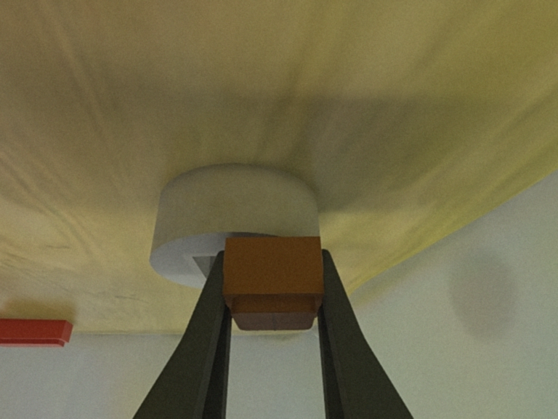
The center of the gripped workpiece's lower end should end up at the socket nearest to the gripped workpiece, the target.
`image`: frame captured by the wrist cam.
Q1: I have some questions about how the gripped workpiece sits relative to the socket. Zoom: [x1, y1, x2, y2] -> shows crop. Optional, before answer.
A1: [130, 89, 460, 419]
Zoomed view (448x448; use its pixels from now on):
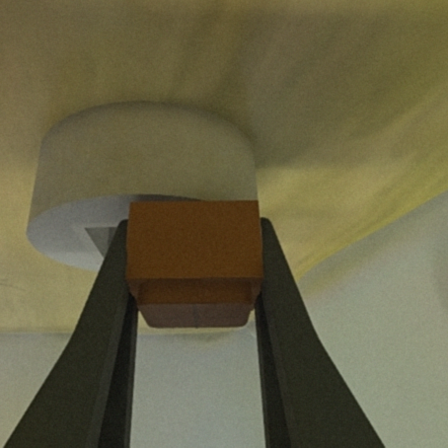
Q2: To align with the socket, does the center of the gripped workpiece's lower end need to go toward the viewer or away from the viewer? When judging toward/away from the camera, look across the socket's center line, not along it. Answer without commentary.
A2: Away
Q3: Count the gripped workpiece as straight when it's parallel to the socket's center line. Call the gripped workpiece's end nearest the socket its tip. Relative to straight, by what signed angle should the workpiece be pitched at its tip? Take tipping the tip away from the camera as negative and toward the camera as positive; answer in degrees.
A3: +2°
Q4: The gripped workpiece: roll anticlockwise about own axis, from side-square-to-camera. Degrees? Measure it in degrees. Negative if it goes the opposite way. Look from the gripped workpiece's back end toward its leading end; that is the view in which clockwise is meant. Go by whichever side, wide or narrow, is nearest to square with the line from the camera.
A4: 2
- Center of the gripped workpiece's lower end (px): (195, 226)
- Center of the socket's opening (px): (146, 244)
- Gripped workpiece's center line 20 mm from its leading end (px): (195, 300)
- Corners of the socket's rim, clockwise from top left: (83, 227), (196, 224), (198, 258), (105, 261)
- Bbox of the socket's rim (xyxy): [83, 224, 198, 261]
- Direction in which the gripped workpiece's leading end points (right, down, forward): [-0.01, -0.86, 0.52]
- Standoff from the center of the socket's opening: 2.7 mm
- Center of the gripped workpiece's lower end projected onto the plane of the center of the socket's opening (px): (195, 217)
